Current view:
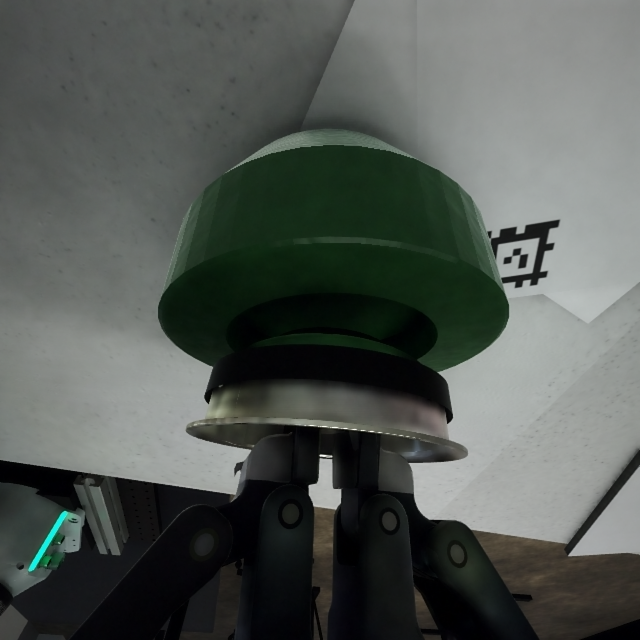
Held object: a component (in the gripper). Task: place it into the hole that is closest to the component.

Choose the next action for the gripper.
Swing the component's back end 4° right, pivoting on its leading end. Move the component 5.7 mm to the far side. Then guide it straight in.
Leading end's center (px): (330, 353)
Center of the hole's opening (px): (330, 346)
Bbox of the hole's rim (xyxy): [225, 292, 437, 376]
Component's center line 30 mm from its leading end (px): (324, 443)
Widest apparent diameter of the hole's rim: 212 px
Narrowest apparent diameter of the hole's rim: 84 px
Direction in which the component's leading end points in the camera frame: [0.08, -0.88, 0.46]
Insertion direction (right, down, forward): [0.01, -0.89, 0.45]
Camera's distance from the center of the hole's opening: 12.0 cm
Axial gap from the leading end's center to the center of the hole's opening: 5.0 mm
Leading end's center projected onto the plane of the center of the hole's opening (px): (330, 340)
